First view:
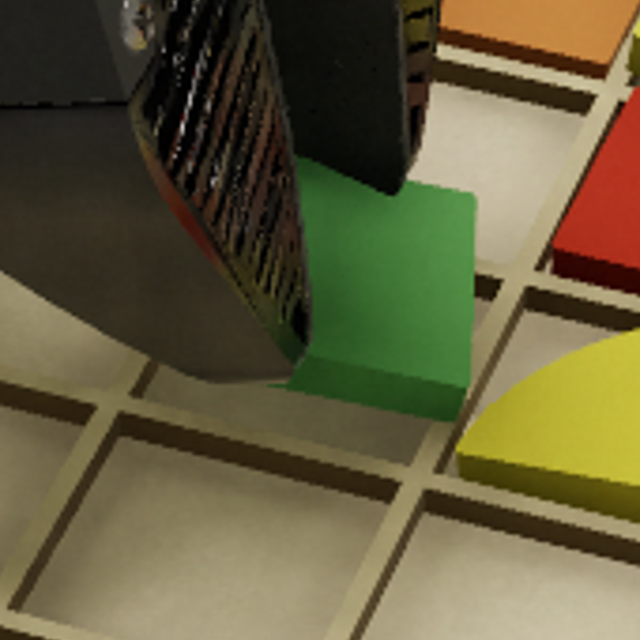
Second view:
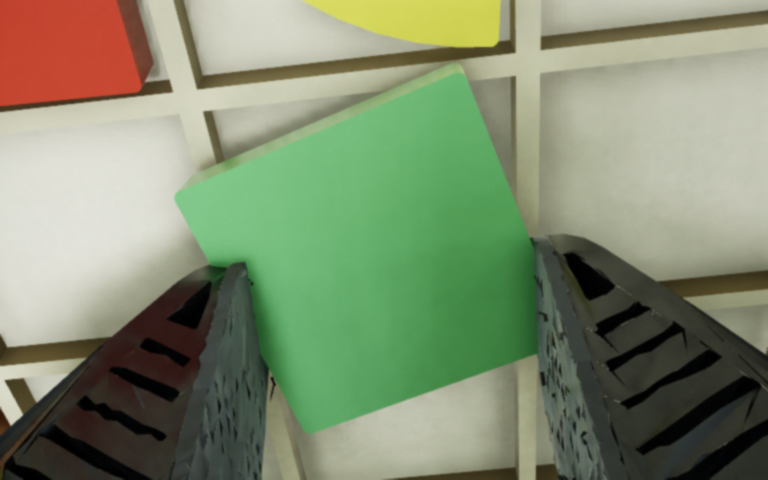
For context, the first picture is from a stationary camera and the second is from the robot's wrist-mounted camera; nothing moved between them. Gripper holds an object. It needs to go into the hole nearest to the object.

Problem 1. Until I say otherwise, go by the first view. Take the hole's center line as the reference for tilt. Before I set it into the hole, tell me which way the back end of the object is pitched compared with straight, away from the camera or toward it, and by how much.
Toward the camera by 3°
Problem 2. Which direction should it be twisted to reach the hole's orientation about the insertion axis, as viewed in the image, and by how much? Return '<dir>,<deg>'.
clockwise,17
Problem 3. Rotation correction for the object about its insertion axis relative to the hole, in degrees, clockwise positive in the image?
+17
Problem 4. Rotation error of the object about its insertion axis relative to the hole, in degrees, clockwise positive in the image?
-17
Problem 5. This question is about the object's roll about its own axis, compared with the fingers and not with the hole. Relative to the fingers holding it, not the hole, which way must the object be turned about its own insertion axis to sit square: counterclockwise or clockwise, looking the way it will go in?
Clockwise
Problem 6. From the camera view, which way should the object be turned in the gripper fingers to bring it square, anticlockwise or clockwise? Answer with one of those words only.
clockwise
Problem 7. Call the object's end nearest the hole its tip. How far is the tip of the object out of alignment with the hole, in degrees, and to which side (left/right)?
13 degrees, left
